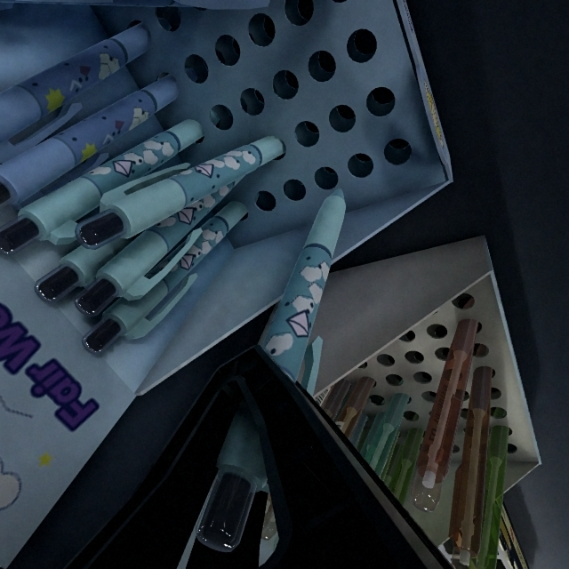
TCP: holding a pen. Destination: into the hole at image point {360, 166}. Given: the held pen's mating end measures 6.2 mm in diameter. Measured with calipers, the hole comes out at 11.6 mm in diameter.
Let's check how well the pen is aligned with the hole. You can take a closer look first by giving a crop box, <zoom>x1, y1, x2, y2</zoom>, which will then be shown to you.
<zoom>290, 150, 390, 250</zoom>
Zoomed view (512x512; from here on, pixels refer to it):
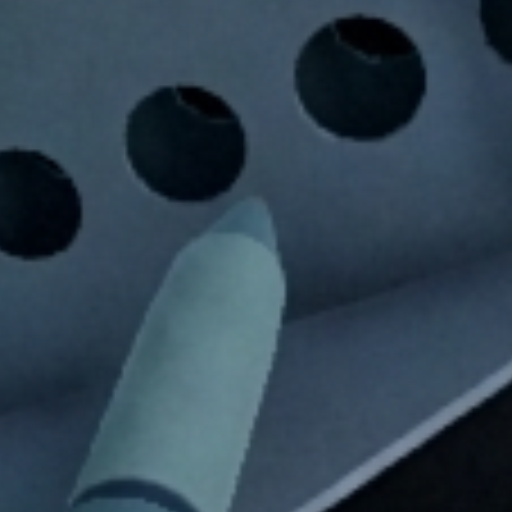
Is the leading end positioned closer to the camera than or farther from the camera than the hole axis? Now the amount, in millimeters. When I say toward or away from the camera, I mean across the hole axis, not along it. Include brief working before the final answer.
Leading end at [254, 208], hole at [358, 81]
Gap along the axis ≈ 18.3 mm
Pushed straight in, it lands at [285, 122]
Its miss has a component of 62.0 px farther from the camera
Scale that way ≈ 10.86 px/mm
Offset = 62.0 / 10.86 = 5.7 mm
=> 5.7 mm farther
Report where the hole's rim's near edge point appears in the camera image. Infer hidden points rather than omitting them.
[380, 18]
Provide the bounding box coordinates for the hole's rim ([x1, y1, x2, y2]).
[292, 15, 425, 144]
